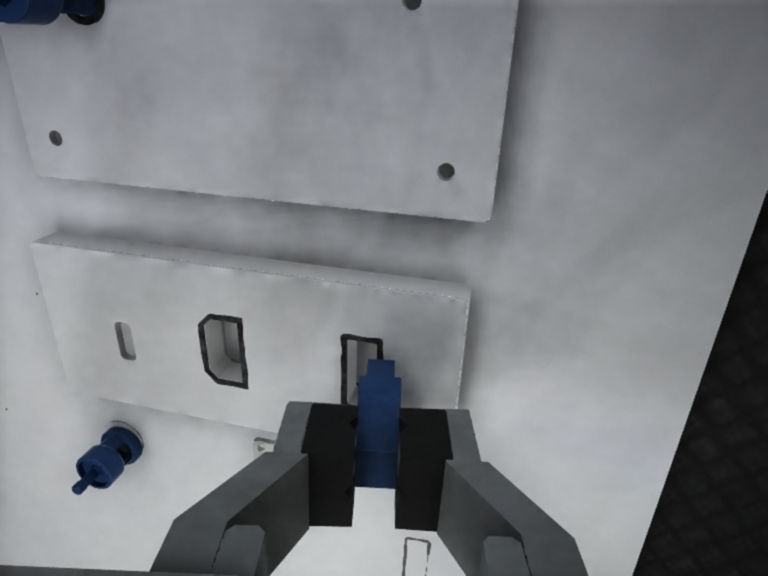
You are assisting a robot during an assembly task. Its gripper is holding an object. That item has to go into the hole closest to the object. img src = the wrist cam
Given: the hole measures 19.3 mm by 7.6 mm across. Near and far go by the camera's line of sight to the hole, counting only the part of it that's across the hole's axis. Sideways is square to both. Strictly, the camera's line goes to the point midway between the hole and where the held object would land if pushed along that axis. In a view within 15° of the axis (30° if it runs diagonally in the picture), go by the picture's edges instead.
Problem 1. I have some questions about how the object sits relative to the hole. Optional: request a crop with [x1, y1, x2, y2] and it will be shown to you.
[270, 280, 480, 490]
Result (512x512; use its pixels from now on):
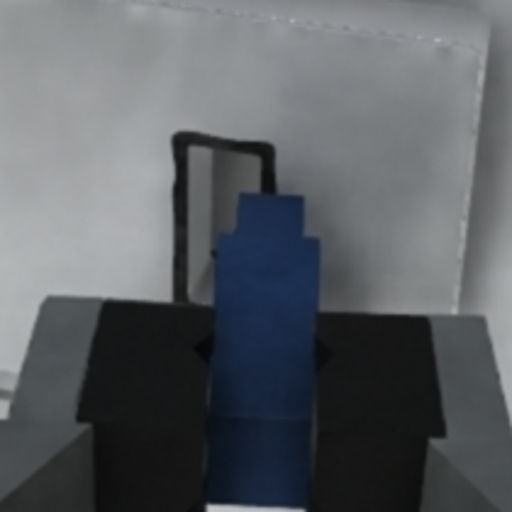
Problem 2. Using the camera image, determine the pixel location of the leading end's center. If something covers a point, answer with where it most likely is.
(267, 271)
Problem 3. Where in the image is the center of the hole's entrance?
(222, 233)
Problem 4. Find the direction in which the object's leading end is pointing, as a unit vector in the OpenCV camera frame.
[0.02, -0.43, 0.90]
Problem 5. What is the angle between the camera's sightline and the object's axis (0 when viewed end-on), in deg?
36°
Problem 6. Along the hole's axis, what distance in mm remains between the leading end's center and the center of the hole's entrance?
2.2 mm
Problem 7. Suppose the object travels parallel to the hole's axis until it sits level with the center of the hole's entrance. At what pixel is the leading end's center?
(273, 258)
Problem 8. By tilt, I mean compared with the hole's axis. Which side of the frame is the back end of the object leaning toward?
Right
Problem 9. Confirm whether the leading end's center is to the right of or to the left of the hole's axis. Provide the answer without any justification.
Right
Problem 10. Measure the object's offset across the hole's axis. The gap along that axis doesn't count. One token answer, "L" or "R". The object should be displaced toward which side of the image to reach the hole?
L
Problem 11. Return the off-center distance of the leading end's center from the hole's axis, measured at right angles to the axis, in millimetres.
5.6 mm
